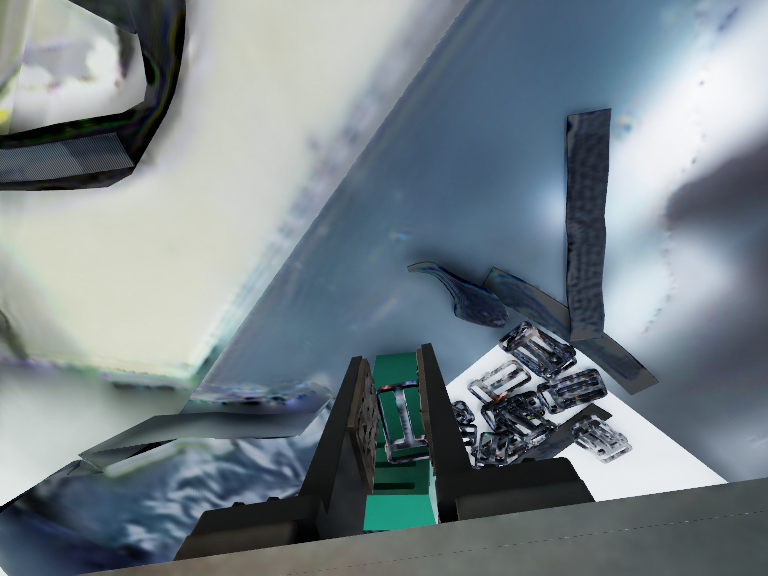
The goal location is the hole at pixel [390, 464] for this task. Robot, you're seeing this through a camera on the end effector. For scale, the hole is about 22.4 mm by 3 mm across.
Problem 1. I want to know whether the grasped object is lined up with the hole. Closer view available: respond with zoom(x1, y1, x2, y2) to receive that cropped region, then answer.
zoom(330, 320, 510, 500)
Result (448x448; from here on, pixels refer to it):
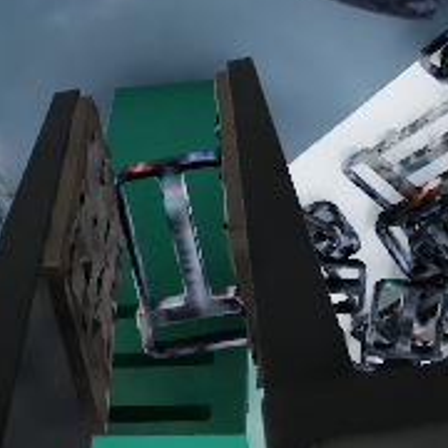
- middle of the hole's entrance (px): [151, 359]
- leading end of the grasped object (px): [209, 346]
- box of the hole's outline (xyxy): [88, 349, 214, 368]
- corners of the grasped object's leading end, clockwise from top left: [148, 352], [270, 331], [272, 340], [148, 362]
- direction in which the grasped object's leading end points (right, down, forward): [0.22, 0.94, 0.26]
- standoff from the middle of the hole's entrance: 5.2 mm
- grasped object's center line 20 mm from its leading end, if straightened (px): [188, 263]
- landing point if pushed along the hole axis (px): [215, 366]
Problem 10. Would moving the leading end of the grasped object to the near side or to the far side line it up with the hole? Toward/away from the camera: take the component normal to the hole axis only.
far side
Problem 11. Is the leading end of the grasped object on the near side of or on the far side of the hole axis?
near side
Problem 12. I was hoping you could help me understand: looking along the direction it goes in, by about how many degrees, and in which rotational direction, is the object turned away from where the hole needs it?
9° counterclockwise
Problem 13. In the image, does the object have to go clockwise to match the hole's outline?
Yes.
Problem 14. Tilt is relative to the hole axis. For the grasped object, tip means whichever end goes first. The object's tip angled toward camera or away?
toward
